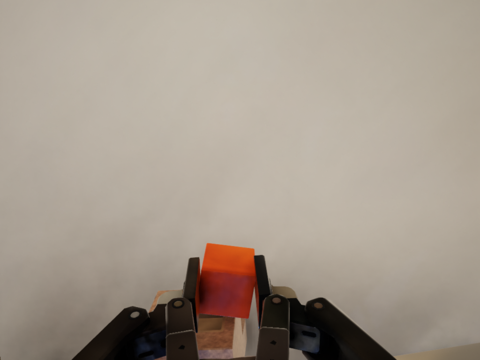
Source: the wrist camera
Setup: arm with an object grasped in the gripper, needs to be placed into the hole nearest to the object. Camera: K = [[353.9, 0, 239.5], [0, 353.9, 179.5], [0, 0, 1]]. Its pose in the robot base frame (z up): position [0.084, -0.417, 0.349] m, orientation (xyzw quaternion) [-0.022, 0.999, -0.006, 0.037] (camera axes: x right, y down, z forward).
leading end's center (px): [223, 299]
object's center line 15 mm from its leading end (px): [226, 278]
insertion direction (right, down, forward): [0.08, 0.95, 0.31]
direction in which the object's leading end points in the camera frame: [-0.13, 0.94, 0.32]
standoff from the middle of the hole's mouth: 14.3 mm
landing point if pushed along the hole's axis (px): [226, 319]
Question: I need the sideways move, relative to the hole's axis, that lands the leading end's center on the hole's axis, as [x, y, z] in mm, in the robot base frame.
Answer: [18.4, -0.3, -6.7]
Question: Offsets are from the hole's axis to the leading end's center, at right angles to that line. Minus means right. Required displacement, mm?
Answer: 16.4 mm
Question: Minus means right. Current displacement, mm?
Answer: -16.4 mm
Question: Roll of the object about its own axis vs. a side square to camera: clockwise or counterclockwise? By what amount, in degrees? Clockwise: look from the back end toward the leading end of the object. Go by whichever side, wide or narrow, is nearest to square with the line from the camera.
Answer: 2° counterclockwise
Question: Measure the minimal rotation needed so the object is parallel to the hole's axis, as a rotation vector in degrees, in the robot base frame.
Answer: [0, 4, 12]
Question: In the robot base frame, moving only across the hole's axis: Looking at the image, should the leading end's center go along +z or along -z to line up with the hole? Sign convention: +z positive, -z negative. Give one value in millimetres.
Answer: -6.7
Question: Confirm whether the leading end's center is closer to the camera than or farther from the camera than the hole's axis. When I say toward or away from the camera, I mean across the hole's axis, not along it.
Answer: closer
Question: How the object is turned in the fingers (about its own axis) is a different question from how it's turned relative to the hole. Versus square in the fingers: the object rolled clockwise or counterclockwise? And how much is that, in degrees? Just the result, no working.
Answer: 3° clockwise
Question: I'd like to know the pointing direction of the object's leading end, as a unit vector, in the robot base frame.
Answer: [0.12, 0.94, -0.32]
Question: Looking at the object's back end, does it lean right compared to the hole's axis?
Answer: yes
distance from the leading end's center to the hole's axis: 19.6 mm
